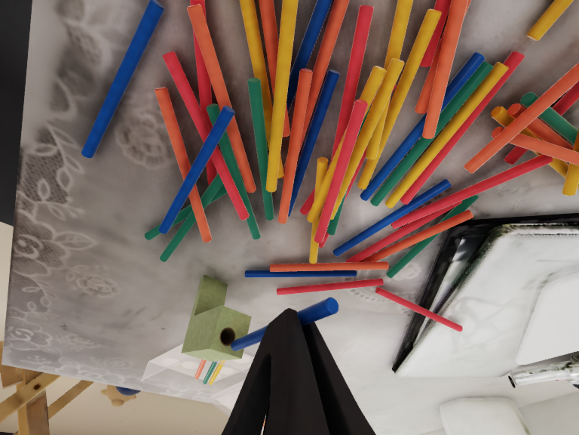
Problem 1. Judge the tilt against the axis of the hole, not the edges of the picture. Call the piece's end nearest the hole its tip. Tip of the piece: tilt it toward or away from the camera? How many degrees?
Toward, 6°
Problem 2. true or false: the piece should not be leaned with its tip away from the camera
true
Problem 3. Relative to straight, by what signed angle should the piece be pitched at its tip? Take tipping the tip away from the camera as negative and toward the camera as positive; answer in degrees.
+6°
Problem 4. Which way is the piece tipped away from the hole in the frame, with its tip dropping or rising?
dropping
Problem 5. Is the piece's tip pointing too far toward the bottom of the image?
Yes
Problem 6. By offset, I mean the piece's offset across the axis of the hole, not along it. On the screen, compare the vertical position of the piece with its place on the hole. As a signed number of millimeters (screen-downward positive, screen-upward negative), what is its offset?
+4.7 mm
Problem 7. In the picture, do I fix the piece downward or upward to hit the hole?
Fix it upward in the picture.
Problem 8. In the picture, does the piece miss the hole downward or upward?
It misses downward in the picture.
